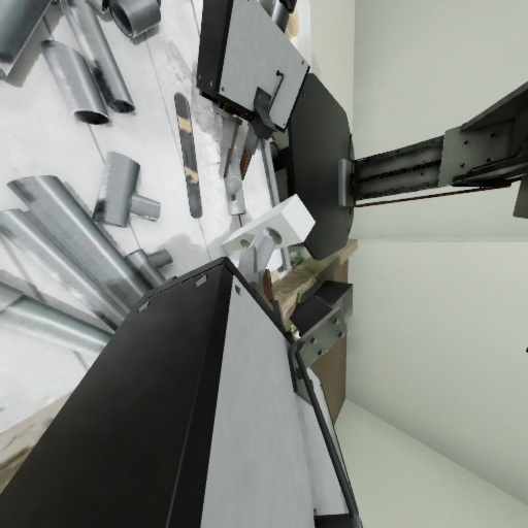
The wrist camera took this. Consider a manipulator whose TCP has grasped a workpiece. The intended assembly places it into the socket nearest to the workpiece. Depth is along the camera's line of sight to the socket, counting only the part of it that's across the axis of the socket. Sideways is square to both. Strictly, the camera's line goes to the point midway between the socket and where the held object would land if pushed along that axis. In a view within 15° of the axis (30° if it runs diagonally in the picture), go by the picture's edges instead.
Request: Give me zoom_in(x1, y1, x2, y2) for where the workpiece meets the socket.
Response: zoom_in(220, 200, 330, 310)
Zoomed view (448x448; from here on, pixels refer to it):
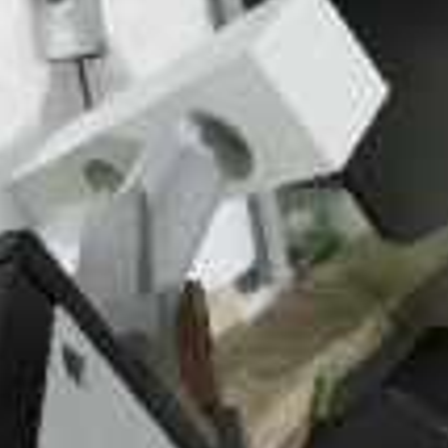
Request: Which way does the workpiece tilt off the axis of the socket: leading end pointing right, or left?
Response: Left
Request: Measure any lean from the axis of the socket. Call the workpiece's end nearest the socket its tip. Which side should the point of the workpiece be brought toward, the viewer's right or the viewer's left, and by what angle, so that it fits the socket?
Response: The viewer's right, 8°
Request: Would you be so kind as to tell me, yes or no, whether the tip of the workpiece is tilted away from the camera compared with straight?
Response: Yes
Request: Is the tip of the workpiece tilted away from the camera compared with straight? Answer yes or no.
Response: yes
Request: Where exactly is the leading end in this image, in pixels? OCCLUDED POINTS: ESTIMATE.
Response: (180, 178)
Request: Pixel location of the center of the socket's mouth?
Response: (213, 147)
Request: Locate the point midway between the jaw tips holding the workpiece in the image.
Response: (148, 254)
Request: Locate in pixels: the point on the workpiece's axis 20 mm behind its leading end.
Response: (159, 222)
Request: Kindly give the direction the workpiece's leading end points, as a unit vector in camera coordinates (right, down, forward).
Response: [0.30, -0.71, 0.64]
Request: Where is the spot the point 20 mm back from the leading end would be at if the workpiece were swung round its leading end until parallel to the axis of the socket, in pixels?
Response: (145, 224)
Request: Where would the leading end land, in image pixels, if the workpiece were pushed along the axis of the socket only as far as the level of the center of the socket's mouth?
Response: (208, 141)
